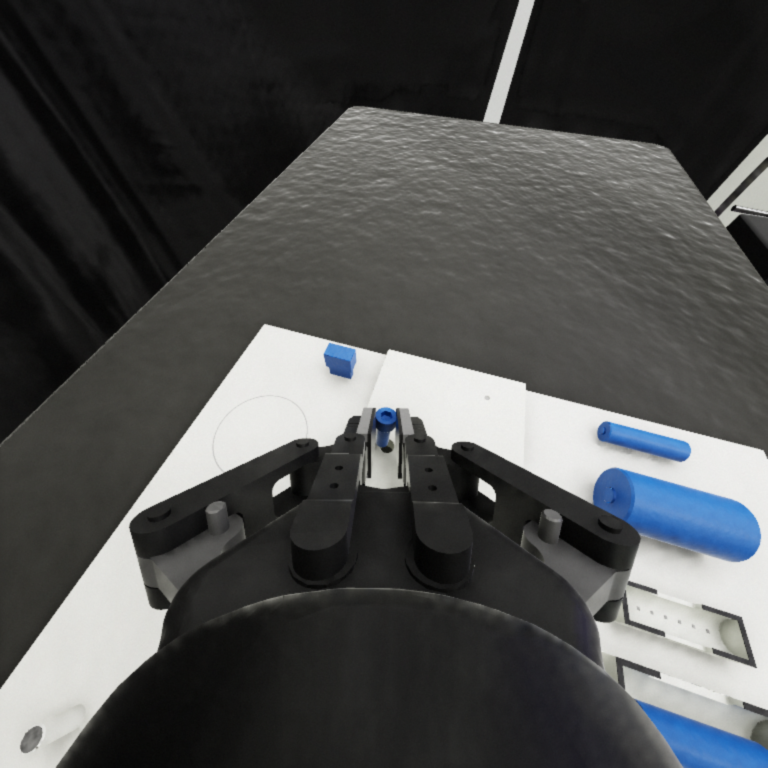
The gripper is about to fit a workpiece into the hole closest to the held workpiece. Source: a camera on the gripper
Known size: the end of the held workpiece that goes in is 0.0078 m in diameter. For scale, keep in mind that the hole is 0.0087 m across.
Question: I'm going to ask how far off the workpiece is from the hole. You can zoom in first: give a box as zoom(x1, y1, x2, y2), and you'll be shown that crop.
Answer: zoom(330, 380, 430, 480)
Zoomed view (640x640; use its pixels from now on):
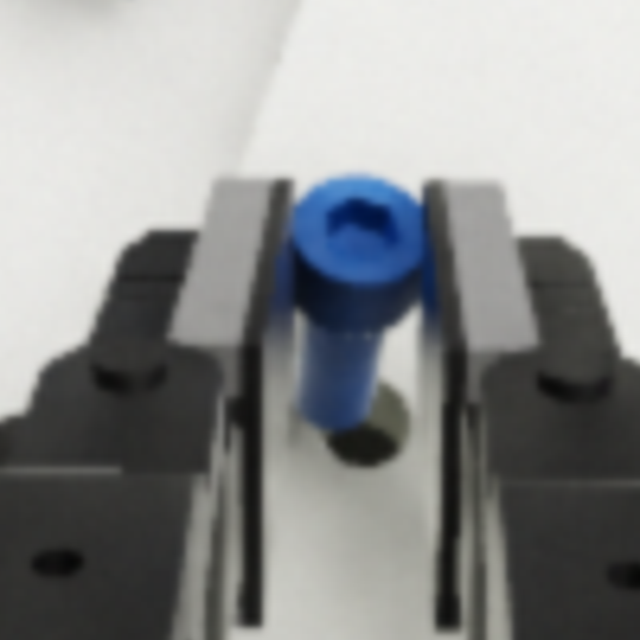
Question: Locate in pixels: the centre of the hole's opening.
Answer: (365, 421)
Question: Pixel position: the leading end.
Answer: (332, 399)
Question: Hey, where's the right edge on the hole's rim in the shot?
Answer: (410, 425)
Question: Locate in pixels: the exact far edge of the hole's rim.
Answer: (368, 378)
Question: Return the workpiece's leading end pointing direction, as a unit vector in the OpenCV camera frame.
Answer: [-0.10, 0.70, 0.71]
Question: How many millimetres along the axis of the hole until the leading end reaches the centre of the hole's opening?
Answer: 2.3 mm
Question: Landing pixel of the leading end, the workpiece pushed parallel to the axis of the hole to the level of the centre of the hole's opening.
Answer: (331, 408)
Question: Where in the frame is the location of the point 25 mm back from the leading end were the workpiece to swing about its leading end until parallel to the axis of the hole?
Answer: (339, 291)
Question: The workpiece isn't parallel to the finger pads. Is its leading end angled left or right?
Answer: left
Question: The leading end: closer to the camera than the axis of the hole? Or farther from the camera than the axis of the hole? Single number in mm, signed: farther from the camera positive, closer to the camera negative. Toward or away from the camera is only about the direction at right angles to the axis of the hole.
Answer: 1.0
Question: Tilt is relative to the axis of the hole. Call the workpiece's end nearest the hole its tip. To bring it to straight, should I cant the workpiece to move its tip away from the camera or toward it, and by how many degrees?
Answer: Tip away from the camera, 12°
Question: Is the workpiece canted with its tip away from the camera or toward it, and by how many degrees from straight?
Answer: Tip toward the camera, 12°
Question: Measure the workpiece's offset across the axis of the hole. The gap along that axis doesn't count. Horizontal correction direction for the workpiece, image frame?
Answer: right
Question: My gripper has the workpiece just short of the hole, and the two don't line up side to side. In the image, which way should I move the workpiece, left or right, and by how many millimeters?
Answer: Right, 3.4 mm
